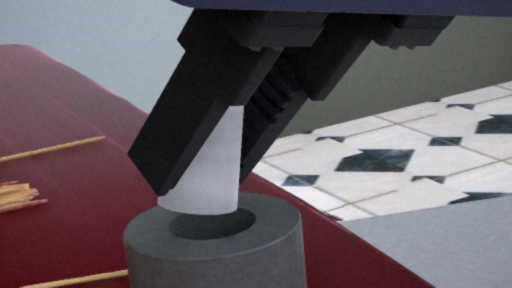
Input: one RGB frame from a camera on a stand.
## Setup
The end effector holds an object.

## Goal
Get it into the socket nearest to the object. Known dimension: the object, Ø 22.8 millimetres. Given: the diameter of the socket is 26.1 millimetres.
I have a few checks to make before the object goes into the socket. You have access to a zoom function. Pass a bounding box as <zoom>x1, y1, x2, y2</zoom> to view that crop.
<zoom>110, 98, 300, 288</zoom>
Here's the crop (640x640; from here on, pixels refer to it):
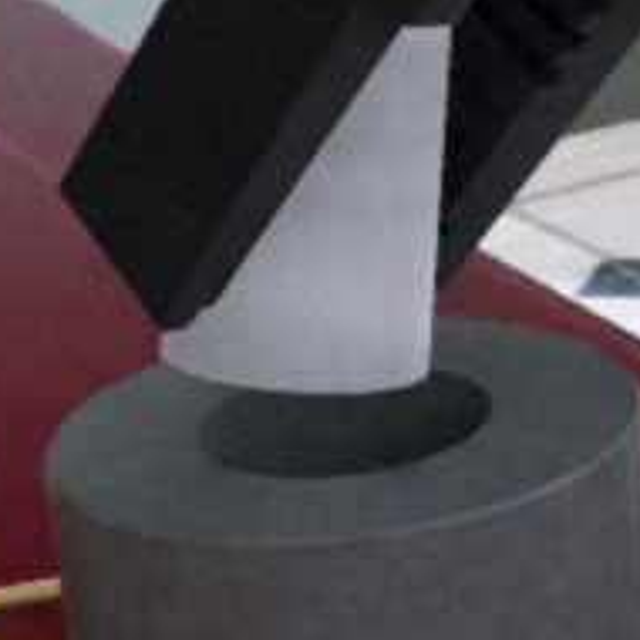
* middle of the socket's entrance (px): (343, 419)
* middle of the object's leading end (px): (294, 360)
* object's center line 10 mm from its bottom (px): (303, 242)
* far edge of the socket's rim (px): (337, 367)
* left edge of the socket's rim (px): (191, 437)
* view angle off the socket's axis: 69°
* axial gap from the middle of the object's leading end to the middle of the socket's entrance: 9 mm
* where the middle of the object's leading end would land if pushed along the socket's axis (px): (305, 461)
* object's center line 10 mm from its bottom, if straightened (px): (281, 246)
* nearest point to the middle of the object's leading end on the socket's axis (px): (332, 321)
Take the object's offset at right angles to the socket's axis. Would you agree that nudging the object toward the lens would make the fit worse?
Yes
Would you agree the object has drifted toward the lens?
Yes
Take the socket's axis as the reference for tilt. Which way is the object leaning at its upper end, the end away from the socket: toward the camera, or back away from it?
Back away from it
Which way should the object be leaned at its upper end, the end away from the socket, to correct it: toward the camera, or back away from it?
Toward the camera
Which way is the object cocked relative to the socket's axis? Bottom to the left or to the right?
left
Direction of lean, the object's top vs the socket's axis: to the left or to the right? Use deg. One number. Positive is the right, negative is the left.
11
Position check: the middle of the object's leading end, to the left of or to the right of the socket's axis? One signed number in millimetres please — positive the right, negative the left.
-4
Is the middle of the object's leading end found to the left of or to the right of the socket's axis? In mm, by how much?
4 mm left
